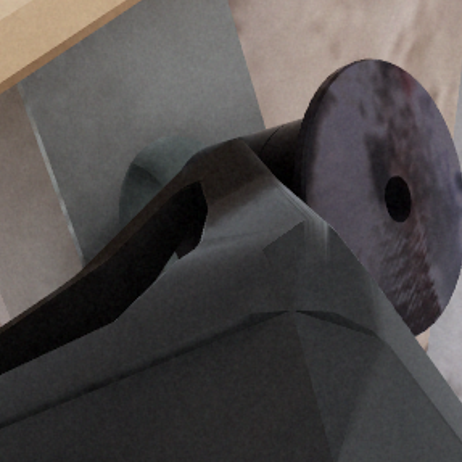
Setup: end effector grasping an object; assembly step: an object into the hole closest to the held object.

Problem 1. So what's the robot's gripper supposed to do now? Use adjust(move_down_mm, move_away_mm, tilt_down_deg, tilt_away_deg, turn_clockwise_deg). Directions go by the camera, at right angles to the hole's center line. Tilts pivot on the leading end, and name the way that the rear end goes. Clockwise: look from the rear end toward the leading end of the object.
adjust(-2.6, -5.5, -2, 4, 0)
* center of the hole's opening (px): (189, 218)
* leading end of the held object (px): (229, 222)
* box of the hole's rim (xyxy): [119, 135, 247, 302]
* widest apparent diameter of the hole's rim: 168 px
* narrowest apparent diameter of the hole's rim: 126 px
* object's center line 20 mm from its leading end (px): (295, 213)
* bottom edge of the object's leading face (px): (242, 299)
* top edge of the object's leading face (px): (216, 144)
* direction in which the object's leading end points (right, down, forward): [-0.66, 0.07, 0.74]
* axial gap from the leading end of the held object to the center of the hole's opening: 7 mm
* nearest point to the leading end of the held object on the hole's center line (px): (209, 214)
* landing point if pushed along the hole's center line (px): (209, 226)
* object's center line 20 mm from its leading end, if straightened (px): (299, 209)
